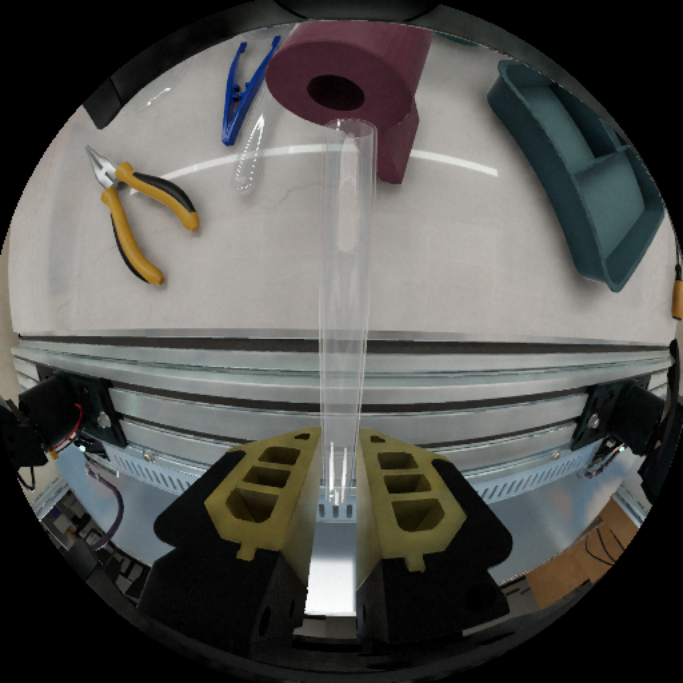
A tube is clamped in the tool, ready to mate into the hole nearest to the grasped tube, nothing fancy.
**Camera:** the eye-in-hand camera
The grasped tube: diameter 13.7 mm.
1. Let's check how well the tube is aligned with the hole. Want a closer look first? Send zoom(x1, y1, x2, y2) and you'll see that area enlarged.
zoom(250, 0, 540, 290)
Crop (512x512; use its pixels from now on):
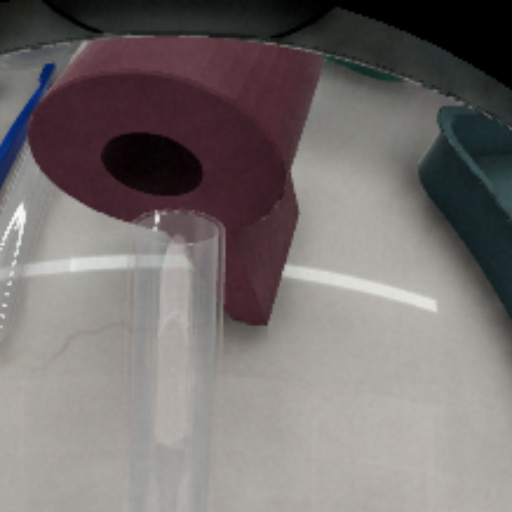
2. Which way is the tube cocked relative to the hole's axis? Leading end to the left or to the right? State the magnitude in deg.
16° left
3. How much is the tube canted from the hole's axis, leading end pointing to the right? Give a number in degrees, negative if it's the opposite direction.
-16
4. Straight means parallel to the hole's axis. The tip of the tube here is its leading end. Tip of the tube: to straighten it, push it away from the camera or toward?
Away
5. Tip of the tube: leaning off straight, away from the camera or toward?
Toward
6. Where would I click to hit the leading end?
(177, 228)
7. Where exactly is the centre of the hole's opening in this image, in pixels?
(151, 166)
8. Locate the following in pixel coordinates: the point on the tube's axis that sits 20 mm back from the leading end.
(173, 351)
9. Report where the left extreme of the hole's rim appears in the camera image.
(101, 152)
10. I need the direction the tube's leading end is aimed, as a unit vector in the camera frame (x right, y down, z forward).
[0.03, -0.91, -0.41]
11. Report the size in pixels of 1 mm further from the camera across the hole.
3.6
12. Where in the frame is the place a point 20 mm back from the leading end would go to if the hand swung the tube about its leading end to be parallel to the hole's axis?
(136, 340)
